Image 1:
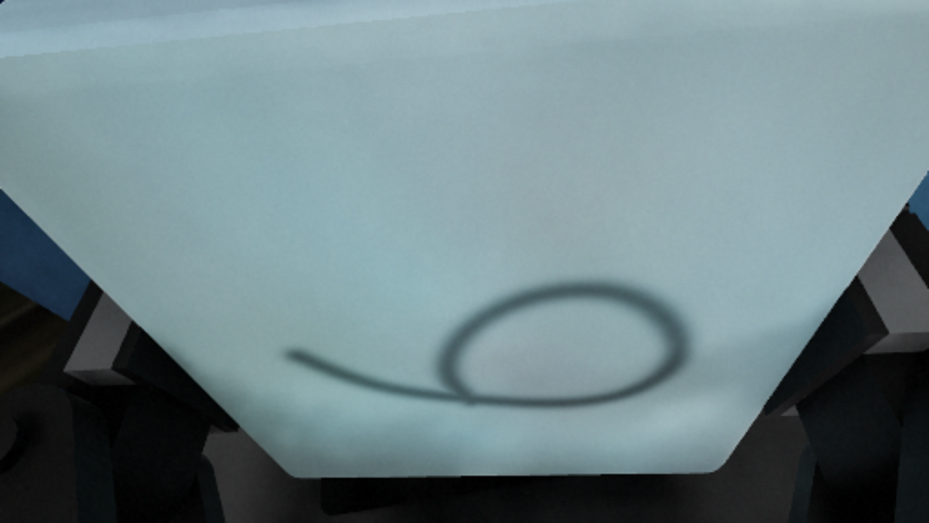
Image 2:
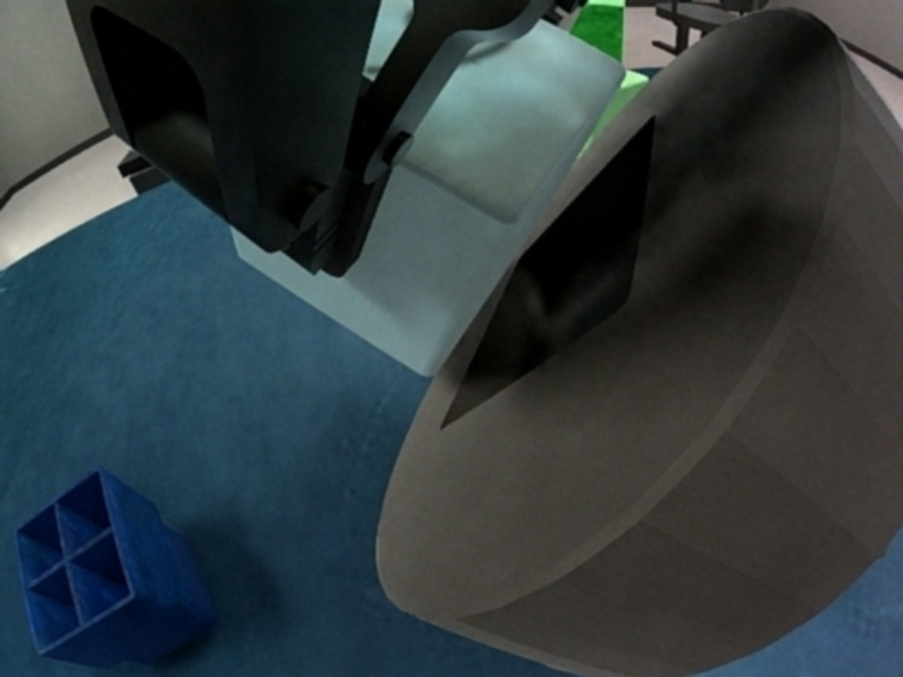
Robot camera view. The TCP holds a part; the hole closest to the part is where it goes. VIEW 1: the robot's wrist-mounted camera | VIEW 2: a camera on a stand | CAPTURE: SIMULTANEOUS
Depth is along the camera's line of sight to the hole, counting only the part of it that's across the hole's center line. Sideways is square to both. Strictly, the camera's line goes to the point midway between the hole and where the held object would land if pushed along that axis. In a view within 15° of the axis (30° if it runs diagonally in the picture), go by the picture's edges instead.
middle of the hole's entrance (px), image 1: (475, 317)
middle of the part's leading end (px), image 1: (492, 306)
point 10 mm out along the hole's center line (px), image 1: (468, 296)
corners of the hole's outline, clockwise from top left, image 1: (333, 230), (588, 173), (697, 453), (318, 518)
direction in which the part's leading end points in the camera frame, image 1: [0.09, 0.69, 0.72]
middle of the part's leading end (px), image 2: (530, 227)
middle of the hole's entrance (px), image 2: (550, 270)
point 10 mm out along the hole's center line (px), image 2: (518, 248)
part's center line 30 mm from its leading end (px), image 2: (429, 166)
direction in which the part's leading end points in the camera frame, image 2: [0.84, 0.55, -0.04]
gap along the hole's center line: 10 mm
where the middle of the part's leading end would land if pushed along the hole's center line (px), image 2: (563, 250)
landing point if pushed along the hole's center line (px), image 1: (498, 328)
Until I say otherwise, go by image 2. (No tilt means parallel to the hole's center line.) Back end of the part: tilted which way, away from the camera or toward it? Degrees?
Away from the camera, 10°
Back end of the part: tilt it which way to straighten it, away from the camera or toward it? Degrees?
Toward the camera, 10°
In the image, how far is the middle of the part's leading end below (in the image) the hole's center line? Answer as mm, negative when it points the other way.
-6
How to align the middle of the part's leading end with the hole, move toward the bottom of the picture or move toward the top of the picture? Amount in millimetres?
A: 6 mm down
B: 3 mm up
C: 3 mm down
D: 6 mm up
A
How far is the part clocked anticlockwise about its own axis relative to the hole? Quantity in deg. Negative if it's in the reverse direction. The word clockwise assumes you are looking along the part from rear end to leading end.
-7
